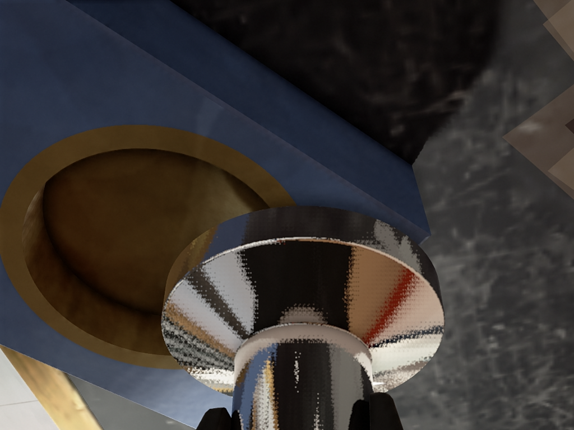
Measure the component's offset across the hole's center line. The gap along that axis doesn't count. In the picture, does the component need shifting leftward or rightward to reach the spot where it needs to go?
It needs shifting leftward.
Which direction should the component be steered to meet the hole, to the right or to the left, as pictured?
It should be steered to the left.
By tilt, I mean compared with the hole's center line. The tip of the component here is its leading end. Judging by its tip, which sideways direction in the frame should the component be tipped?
Right
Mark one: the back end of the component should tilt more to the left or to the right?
left
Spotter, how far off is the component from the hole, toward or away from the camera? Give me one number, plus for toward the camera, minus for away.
+9.2 mm
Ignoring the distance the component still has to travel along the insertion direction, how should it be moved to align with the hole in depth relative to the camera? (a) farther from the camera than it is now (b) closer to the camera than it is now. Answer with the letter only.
a
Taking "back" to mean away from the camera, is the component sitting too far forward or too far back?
too far forward
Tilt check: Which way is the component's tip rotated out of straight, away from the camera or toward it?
The tip is rotated 8° toward the camera.
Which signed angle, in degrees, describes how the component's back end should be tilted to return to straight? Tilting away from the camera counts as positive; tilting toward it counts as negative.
-8°
